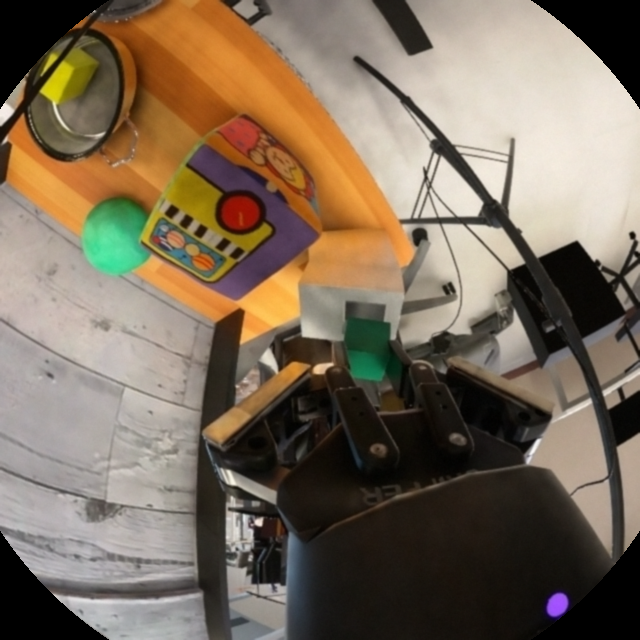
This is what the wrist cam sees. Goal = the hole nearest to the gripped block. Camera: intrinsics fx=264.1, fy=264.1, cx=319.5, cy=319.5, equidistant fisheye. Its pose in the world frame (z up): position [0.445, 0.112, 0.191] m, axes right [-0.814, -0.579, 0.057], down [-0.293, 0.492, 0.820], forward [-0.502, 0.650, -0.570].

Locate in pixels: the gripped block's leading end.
(366, 333)
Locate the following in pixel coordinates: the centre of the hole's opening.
(364, 320)
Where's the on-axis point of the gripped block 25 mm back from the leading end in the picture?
(363, 361)
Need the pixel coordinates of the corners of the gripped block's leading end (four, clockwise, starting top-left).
(348, 315), (391, 322), (383, 349), (344, 343)
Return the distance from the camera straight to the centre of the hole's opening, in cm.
18.7 cm
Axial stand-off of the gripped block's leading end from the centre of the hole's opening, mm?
4 mm
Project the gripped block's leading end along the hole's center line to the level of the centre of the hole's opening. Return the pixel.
(366, 330)
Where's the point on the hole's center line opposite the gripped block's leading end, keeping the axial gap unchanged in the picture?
(364, 323)
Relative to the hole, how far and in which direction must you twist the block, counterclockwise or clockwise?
Twist it 3° counterclockwise.
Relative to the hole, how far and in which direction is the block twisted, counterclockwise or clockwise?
It's twisted 3° clockwise.
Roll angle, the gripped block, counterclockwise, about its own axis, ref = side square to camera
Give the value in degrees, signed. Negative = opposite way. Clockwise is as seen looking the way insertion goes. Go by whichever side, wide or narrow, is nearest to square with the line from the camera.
-4
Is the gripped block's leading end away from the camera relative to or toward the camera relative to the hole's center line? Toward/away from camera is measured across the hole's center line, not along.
away
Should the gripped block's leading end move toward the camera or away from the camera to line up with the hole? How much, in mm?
toward, 9 mm
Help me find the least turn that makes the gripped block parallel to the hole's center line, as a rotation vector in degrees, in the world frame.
[5, 4, -2]
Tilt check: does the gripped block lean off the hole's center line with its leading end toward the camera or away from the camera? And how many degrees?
toward, 7 degrees
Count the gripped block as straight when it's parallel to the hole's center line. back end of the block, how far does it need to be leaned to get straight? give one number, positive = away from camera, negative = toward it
-7°
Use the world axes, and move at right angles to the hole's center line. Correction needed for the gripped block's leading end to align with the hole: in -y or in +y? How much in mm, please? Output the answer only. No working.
-y, 5 mm
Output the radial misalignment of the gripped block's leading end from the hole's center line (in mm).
9 mm
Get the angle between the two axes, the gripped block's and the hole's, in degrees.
7 degrees
